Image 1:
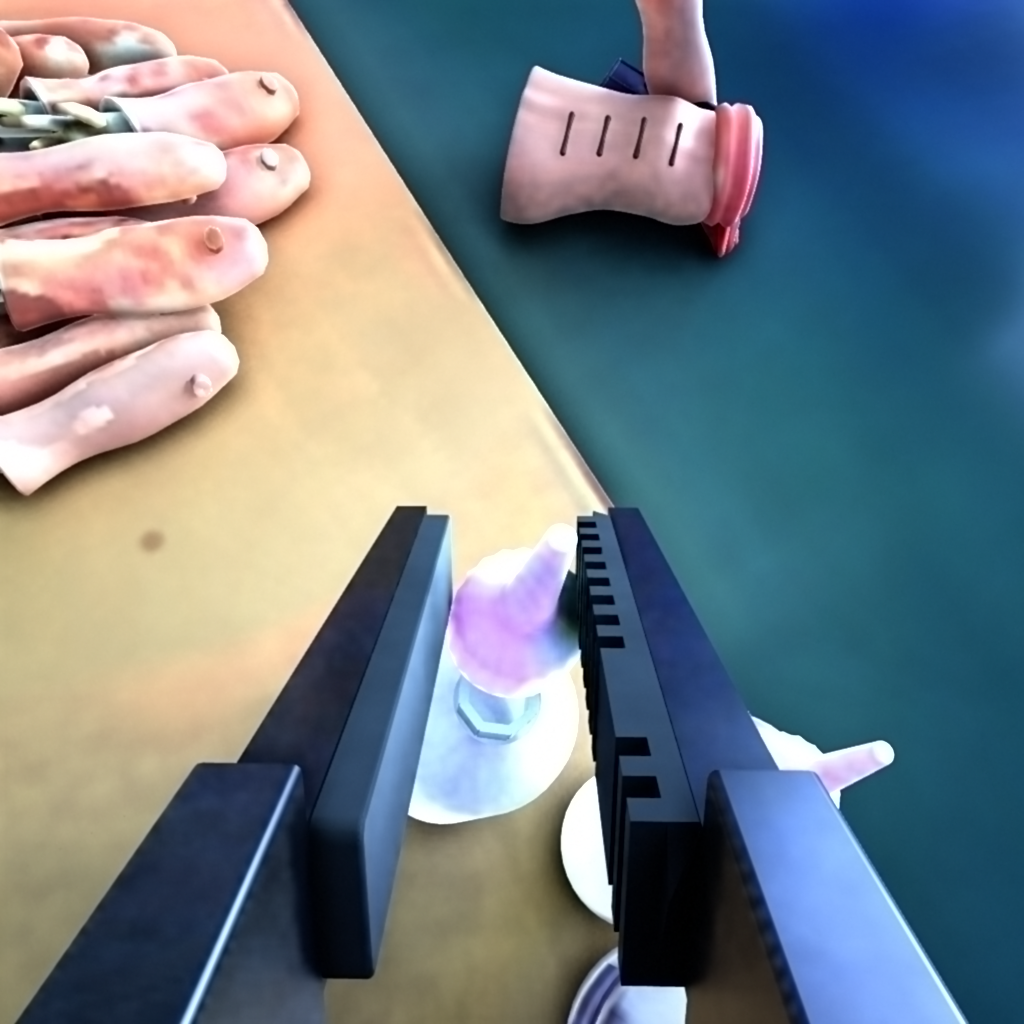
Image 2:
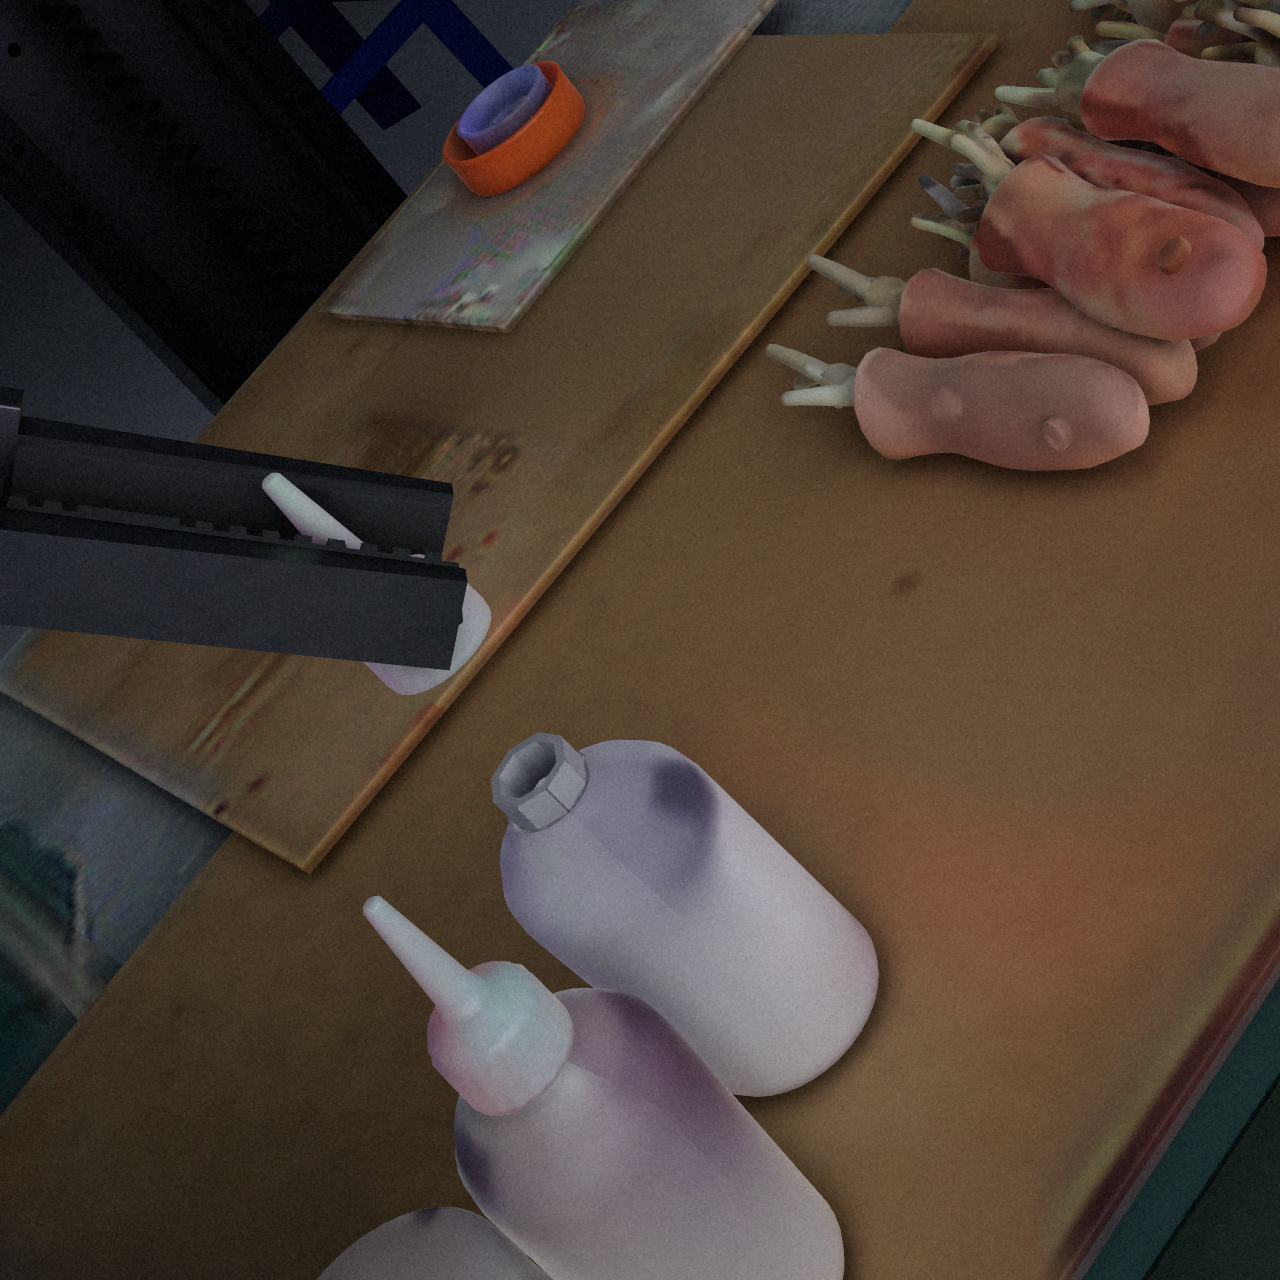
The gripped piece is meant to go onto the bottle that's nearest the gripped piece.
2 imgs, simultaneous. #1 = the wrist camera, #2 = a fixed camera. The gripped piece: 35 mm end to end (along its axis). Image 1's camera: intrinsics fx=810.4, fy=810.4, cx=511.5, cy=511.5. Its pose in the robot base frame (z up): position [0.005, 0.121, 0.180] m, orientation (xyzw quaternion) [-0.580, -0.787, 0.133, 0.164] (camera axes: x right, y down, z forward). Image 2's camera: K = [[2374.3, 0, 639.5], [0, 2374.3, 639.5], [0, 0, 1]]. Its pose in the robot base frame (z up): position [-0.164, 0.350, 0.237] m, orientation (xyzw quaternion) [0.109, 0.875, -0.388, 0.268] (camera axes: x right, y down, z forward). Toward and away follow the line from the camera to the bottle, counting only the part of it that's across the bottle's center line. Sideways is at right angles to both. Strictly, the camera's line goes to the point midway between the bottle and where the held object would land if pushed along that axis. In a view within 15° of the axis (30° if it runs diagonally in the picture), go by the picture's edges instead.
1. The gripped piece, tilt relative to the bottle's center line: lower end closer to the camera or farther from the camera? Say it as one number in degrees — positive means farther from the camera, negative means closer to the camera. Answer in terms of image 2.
1
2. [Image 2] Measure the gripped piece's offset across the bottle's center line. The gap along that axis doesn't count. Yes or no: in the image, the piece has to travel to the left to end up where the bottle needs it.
Yes
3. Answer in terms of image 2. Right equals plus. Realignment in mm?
-3.1 mm
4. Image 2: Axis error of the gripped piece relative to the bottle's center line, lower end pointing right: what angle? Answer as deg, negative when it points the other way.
1
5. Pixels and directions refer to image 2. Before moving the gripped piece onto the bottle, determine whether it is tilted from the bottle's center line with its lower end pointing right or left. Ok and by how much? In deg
right, 1°
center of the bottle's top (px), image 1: [499, 692]
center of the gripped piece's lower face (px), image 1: [510, 633]
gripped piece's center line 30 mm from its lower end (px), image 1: [548, 554]
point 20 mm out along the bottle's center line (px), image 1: [513, 662]
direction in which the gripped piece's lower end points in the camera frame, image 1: [-0.12, 0.39, 0.91]
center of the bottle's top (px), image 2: [527, 768]
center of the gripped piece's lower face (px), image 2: [443, 649]
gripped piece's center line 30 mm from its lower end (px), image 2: [295, 501]
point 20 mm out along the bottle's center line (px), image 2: [438, 678]
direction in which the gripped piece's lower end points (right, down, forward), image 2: [0.56, 0.61, 0.57]
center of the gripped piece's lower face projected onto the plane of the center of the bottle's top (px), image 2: [544, 753]
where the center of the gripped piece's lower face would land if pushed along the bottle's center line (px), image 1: [495, 672]
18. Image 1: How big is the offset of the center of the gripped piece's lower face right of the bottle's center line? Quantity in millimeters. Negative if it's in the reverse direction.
-0.6
